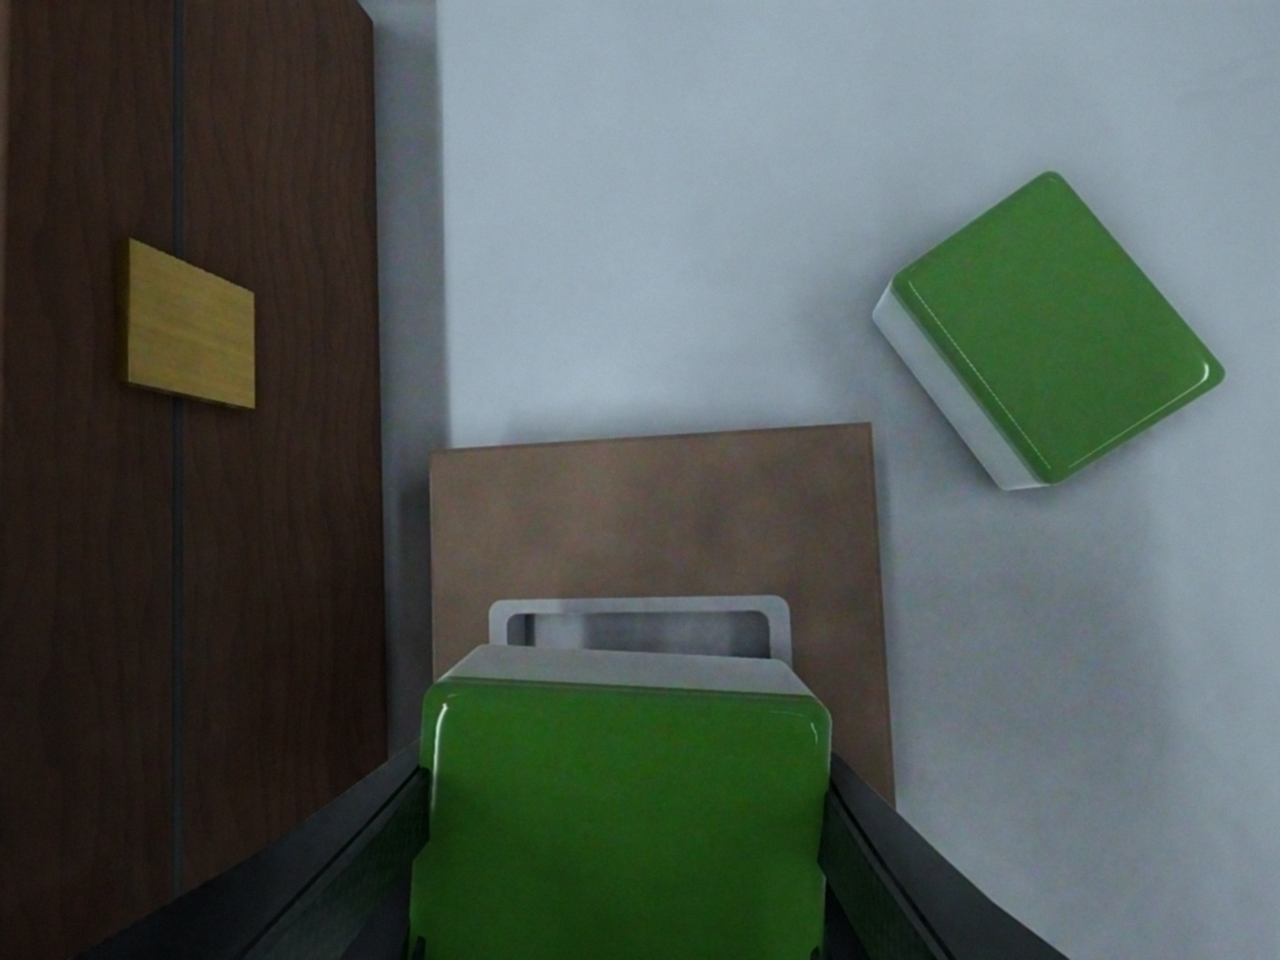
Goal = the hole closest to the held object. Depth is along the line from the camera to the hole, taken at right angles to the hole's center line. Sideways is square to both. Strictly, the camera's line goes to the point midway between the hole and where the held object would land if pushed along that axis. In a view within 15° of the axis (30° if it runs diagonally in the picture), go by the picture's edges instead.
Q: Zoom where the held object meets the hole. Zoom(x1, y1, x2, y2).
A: zoom(250, 350, 860, 960)
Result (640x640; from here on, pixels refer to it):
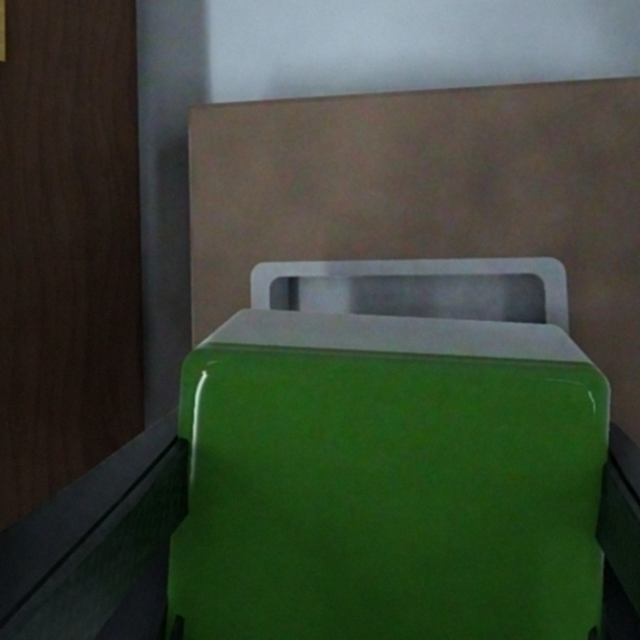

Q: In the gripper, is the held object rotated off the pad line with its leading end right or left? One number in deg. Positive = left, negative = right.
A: 0

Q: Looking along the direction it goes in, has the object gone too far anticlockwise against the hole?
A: No

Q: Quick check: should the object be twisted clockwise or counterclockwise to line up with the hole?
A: counterclockwise

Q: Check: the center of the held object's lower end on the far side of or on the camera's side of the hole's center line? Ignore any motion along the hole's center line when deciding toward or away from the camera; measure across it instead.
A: far side

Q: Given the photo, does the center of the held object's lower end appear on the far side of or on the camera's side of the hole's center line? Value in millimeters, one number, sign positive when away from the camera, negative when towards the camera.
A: 1
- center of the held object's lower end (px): (393, 433)
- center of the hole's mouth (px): (405, 378)
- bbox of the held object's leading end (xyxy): [222, 306, 563, 563]
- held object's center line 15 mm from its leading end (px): (390, 479)
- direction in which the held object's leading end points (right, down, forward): [0.00, 0.04, 1.00]
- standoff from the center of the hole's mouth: 21 mm
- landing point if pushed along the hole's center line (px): (416, 390)
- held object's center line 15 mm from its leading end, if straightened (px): (371, 476)
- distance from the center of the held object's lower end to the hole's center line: 3 mm
